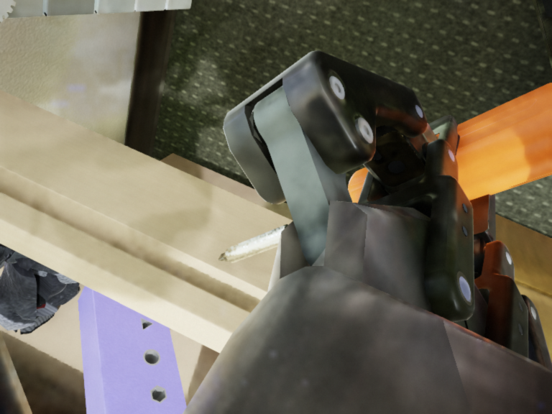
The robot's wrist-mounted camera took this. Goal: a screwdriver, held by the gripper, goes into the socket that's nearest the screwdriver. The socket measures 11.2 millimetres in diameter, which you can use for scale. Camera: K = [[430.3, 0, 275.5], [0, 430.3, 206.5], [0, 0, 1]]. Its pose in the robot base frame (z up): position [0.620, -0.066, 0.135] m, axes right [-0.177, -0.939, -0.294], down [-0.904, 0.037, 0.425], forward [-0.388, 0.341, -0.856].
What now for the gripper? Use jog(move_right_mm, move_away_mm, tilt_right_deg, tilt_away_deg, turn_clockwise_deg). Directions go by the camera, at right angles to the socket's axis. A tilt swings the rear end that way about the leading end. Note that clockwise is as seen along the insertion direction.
jog(1.3, 8.1, -22, 11, 0)

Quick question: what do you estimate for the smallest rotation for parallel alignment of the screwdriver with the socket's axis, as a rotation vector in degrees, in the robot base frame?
[7, 7, 23]

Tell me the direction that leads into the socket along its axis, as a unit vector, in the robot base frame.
[-0.73, 0.68, 0.00]

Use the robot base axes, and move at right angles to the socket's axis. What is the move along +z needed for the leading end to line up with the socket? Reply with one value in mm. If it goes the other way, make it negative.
-8.1
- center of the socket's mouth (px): [151, 357]
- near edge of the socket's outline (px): [147, 362]
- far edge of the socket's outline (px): [155, 351]
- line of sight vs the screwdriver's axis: 43°
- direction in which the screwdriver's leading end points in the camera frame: [-0.72, 0.33, 0.61]
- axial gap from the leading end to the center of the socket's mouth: 126.7 mm
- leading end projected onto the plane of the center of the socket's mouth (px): [144, 364]
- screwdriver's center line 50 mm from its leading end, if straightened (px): [259, 202]
